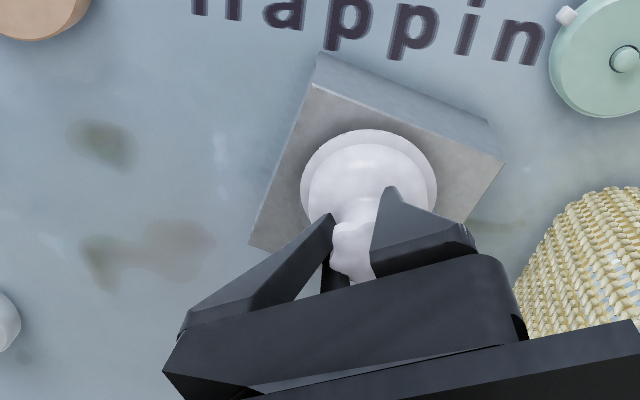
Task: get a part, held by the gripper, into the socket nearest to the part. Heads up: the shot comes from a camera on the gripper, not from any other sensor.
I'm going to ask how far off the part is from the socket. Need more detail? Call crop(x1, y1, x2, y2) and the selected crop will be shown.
crop(260, 60, 540, 340)
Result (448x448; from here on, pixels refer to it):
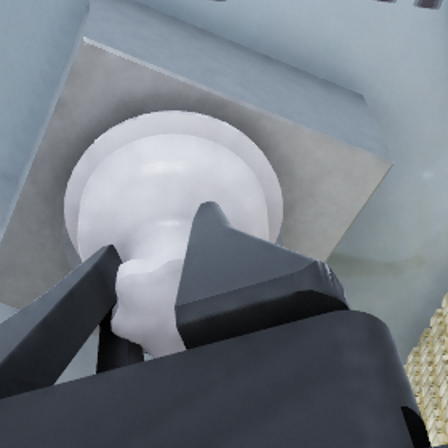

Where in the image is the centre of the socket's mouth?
(171, 240)

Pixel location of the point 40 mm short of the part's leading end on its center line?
(171, 306)

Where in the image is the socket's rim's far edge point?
(172, 325)

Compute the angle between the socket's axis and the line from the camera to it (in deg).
34 degrees

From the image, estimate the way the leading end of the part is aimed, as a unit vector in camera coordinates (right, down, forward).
[0.08, -0.52, 0.85]

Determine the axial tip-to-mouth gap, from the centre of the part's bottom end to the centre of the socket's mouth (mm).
5 mm

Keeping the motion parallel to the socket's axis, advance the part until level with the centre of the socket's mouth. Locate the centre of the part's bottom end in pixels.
(172, 197)

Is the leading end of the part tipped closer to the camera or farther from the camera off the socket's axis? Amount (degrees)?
Farther, 2 degrees

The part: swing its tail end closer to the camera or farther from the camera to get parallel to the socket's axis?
Farther

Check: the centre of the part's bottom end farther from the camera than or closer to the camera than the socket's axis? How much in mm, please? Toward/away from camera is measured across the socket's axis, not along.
Closer, 13 mm

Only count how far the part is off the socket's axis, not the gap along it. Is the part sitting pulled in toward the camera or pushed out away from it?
Pulled in toward the camera, 13 mm.

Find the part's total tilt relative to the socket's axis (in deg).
2 degrees
